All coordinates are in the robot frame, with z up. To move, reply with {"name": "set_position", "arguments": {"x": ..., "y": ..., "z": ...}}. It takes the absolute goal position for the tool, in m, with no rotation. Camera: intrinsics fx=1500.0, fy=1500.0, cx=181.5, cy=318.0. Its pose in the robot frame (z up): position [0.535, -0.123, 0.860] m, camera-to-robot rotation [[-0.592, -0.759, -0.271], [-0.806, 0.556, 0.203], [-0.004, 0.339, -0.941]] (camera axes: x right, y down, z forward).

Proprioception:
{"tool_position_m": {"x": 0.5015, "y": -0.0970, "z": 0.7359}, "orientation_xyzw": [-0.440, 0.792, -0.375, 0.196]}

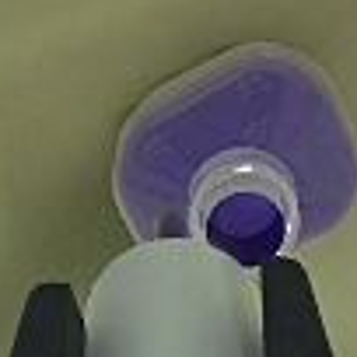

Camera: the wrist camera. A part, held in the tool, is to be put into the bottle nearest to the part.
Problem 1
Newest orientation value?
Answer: [-0.440, 0.792, -0.375, 0.196]
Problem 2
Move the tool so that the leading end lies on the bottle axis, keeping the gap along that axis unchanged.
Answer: {"name": "set_position", "arguments": {"x": 0.4948, "y": -0.1026, "z": 0.7359}}
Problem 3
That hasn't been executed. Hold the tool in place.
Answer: {"name": "set_position", "arguments": {"x": 0.5015, "y": -0.0970, "z": 0.7359}}
